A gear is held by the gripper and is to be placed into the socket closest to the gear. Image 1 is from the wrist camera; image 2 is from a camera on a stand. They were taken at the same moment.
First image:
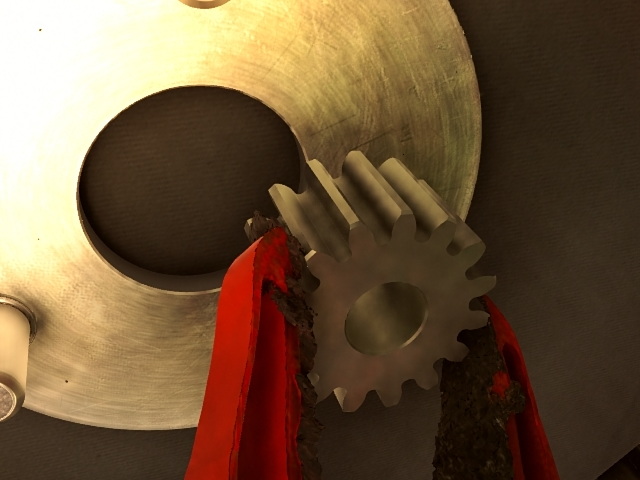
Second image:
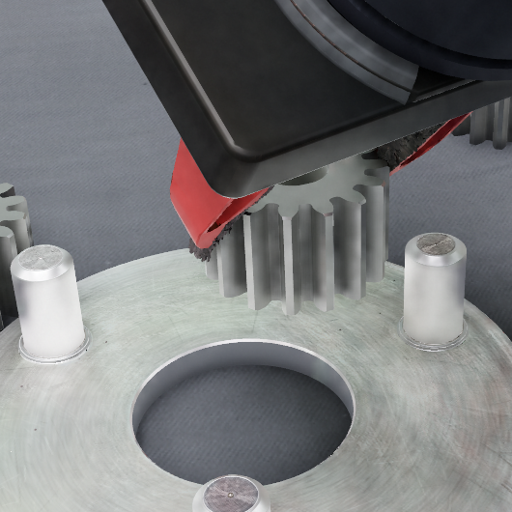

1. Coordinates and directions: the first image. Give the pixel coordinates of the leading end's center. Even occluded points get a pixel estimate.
(341, 247)
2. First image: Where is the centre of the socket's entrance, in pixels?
(199, 197)
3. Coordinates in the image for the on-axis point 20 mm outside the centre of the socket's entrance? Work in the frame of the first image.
(214, 242)
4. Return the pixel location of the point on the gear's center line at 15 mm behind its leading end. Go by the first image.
(366, 287)
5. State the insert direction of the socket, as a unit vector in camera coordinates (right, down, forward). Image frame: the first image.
[-0.28, -0.50, 0.82]
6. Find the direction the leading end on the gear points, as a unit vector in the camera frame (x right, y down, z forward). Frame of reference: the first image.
[-0.29, -0.49, 0.82]
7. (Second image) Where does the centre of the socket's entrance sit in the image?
(243, 408)
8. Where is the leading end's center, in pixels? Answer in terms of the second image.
(296, 262)
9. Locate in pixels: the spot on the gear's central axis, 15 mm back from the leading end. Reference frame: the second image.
(295, 206)
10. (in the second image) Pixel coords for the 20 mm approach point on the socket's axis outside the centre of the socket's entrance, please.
(238, 339)
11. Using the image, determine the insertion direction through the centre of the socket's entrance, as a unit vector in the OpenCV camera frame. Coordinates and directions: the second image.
[0.01, 0.82, 0.58]
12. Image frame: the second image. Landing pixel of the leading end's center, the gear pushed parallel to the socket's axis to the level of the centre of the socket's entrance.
(299, 349)
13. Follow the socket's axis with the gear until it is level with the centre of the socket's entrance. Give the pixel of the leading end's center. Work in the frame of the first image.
(306, 191)
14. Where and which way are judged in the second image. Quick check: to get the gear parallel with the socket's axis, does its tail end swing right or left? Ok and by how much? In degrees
0°
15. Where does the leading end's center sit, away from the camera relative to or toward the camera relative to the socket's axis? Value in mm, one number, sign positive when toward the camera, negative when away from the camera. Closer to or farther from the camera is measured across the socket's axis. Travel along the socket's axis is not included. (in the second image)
-20
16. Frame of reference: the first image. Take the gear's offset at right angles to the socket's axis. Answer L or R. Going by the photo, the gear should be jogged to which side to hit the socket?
L
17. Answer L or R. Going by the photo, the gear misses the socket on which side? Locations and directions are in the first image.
R
